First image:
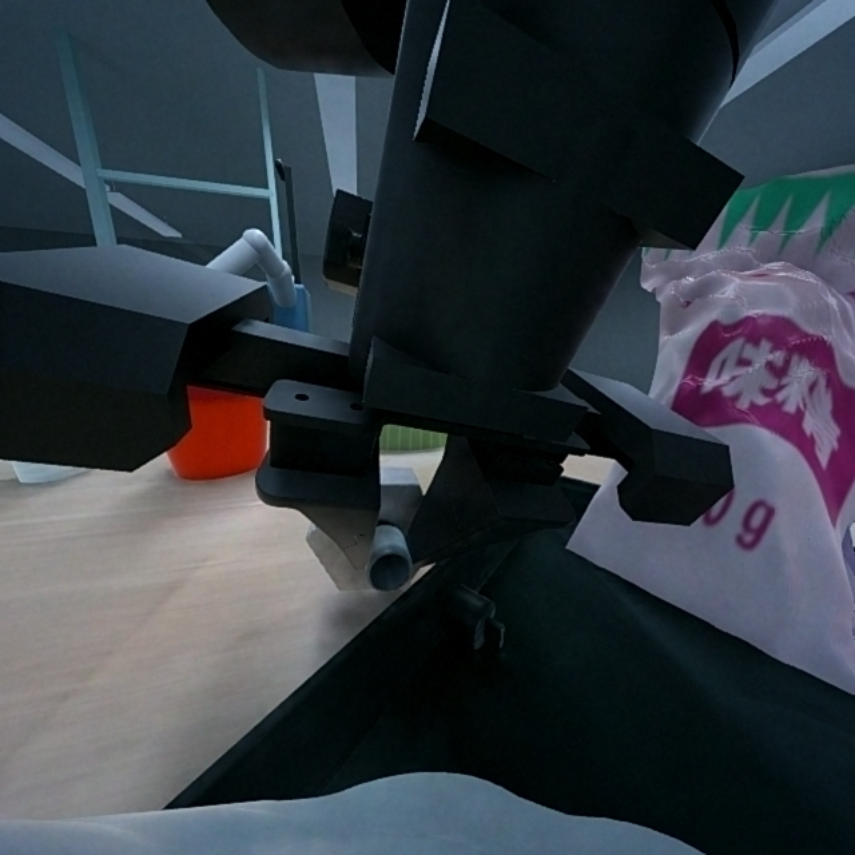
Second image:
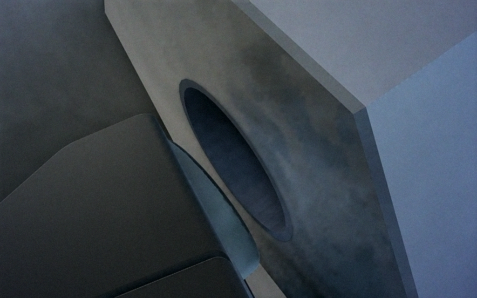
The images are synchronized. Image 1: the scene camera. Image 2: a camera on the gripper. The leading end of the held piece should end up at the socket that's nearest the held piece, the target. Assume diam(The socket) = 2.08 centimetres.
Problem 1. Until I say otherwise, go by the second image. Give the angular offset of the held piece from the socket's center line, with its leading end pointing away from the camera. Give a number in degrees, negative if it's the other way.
2

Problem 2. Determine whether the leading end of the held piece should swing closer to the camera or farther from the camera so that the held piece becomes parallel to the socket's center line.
closer

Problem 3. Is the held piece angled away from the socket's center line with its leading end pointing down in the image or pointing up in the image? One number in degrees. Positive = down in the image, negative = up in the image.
-4

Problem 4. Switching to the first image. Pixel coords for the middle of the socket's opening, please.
(378,539)

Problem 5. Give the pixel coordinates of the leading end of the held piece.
(383,542)

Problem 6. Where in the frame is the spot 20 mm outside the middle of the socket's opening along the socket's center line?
(381,567)

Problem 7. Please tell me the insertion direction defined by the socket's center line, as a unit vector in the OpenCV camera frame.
[-0.21, -0.24, 0.95]

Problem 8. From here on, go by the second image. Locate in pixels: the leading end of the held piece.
(211,200)

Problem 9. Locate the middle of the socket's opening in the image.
(232,161)

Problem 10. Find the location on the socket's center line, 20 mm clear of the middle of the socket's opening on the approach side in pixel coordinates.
(87,258)

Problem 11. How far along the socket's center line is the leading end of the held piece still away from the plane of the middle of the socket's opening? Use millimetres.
4.8 mm

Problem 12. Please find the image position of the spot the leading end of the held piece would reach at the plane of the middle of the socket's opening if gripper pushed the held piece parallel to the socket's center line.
(243,178)

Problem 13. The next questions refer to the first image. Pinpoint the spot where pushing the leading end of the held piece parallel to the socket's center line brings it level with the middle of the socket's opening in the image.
(383,536)
